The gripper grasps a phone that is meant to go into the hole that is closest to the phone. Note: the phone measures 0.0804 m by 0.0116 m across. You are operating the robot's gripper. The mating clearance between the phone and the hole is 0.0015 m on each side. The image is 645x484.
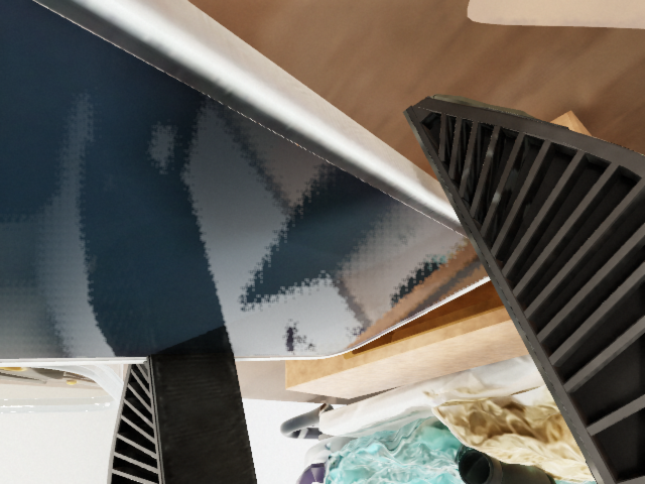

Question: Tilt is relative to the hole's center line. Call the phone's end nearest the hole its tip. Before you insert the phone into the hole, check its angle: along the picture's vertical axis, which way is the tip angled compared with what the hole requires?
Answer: Up
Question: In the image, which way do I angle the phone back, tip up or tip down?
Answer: Tip down
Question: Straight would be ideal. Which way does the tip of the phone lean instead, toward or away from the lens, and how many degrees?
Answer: Away from the lens, 14°
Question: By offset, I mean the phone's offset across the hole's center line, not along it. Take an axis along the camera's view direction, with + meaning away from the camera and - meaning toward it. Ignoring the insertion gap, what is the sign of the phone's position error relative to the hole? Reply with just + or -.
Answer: +
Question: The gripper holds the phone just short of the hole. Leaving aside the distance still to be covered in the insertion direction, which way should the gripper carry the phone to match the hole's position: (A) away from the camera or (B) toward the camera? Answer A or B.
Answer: B
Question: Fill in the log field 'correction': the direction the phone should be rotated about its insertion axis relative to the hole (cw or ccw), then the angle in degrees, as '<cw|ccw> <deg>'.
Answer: cw 9
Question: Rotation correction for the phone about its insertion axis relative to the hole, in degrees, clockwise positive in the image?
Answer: +9
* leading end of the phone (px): (415, 302)
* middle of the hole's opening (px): (433, 307)
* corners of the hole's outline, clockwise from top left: (349, 321), (541, 244), (555, 288), (351, 355)
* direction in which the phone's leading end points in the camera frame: [0.60, 0.19, 0.78]
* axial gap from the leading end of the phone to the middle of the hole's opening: 6.1 mm
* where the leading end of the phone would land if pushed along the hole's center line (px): (426, 306)
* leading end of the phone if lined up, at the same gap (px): (423, 303)
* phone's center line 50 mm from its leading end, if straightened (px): (311, 262)
